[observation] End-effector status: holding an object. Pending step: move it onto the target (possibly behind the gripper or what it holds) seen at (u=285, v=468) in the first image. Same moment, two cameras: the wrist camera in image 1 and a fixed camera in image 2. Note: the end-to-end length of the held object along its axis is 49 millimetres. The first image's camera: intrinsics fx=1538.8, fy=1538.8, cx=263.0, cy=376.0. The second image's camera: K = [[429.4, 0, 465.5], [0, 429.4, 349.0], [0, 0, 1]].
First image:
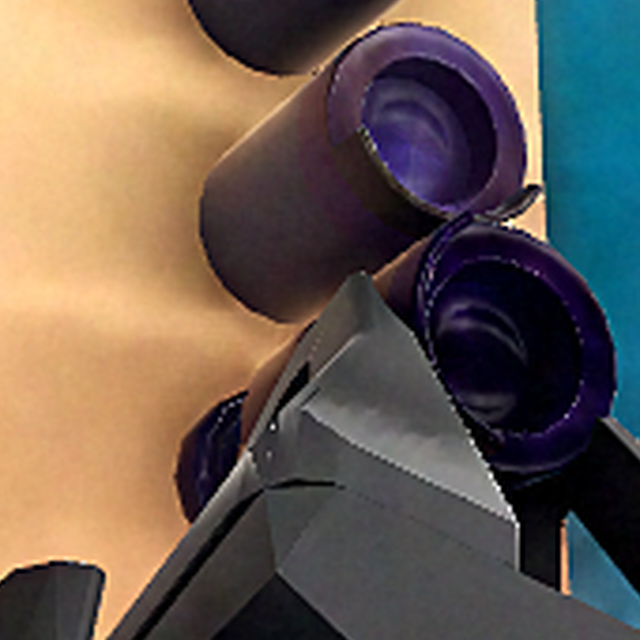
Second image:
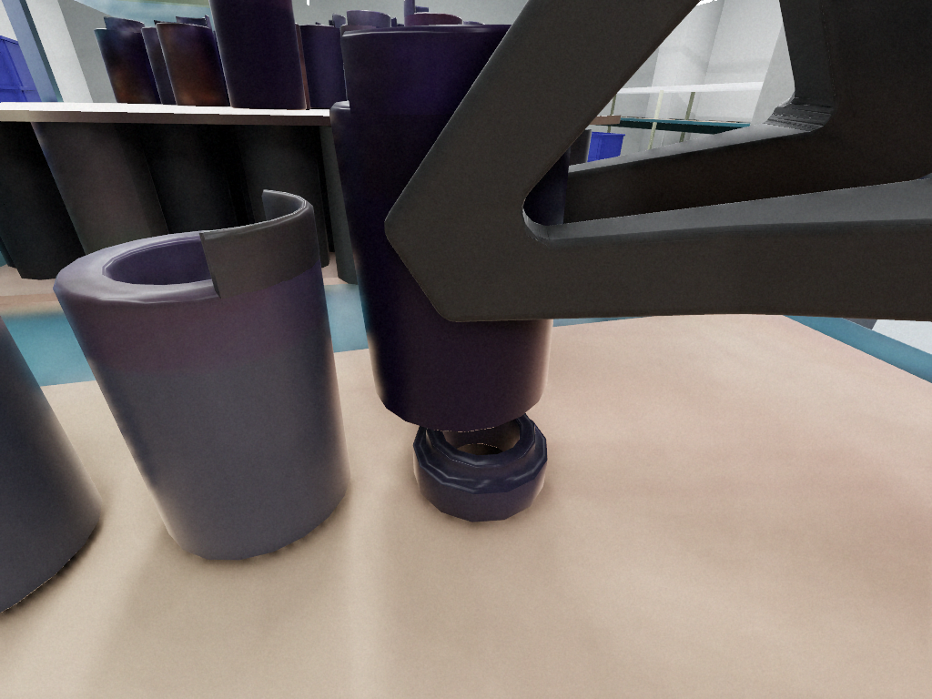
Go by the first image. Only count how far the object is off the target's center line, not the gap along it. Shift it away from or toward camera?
Toward
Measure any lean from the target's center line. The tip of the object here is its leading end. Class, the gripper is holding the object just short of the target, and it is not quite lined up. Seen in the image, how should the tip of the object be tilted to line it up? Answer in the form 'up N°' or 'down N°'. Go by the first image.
up 4°
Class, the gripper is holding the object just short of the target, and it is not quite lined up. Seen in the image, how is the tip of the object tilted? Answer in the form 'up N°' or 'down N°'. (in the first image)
down 4°
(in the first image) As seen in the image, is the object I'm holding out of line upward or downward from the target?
upward
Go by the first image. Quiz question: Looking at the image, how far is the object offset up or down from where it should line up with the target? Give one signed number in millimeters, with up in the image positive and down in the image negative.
+0.8 mm
